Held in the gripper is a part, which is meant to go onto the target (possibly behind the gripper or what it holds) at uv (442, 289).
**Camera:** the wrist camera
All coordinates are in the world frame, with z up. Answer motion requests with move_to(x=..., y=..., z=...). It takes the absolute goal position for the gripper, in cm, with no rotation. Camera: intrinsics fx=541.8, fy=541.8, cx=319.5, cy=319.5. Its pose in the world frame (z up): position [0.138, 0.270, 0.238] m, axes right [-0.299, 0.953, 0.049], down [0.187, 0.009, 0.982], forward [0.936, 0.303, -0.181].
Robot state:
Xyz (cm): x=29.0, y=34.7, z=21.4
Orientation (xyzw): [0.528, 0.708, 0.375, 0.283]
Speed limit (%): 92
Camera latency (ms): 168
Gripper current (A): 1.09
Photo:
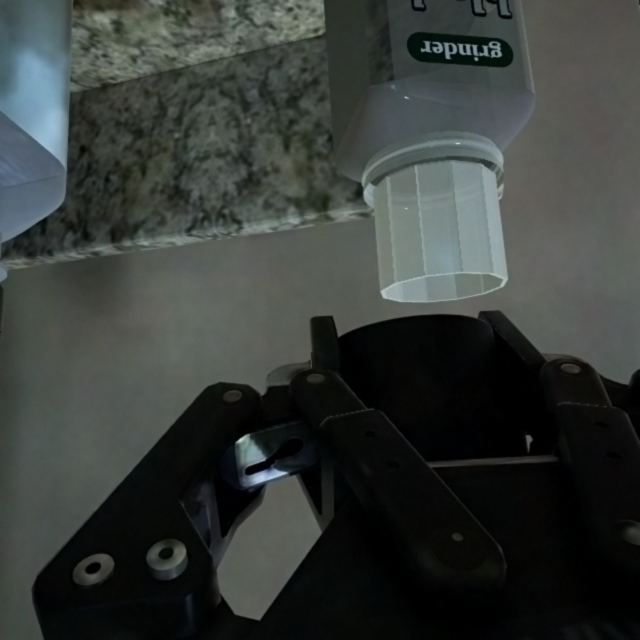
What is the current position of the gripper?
x=29.0, y=34.7, z=21.4
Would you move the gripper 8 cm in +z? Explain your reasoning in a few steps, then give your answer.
Now at x=29.0, y=34.7, z=21.4
Move by x=0.0, y=0.0, z=8.0
x: 29.0 + 0.0 = 29.0
y: 34.7 + 0.0 = 34.7
z: 21.4 + 8.0 = 29.4
=> move_to(x=29.0, y=34.7, z=29.4)
